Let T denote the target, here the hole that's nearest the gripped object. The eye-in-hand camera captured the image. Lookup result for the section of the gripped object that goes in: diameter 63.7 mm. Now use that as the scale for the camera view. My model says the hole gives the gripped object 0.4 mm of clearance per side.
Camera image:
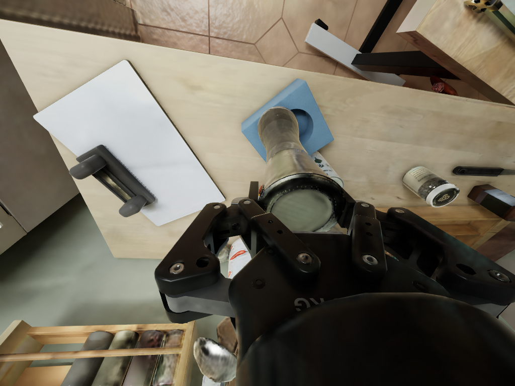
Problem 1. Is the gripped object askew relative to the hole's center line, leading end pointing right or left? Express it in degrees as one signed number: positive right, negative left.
4

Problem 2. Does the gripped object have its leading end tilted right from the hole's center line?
yes

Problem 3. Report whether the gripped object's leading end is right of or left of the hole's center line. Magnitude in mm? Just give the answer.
left, 30.7 mm

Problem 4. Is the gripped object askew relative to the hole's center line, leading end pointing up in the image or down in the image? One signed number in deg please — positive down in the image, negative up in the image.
-1

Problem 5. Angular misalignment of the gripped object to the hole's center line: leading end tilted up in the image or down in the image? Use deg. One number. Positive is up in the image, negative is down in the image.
1

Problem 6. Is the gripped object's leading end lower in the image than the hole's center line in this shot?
no

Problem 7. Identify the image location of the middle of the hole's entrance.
(294, 129)

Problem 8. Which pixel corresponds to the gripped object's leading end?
(277, 128)

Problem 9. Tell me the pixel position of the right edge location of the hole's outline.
(313, 129)

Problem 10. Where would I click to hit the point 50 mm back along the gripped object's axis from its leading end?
(280, 140)

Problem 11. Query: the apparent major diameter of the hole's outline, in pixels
41 px

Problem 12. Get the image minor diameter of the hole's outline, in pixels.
36 px

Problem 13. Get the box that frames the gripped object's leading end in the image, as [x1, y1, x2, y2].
[257, 106, 298, 147]

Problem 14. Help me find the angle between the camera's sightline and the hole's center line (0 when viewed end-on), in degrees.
22°

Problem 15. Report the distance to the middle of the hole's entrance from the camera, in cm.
32.6 cm

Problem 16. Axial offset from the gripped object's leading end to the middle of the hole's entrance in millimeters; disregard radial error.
Hard to tell at this size: probably 12 to 46 mm. A closer look would settle it.

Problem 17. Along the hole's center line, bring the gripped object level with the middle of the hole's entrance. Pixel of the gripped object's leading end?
(276, 125)
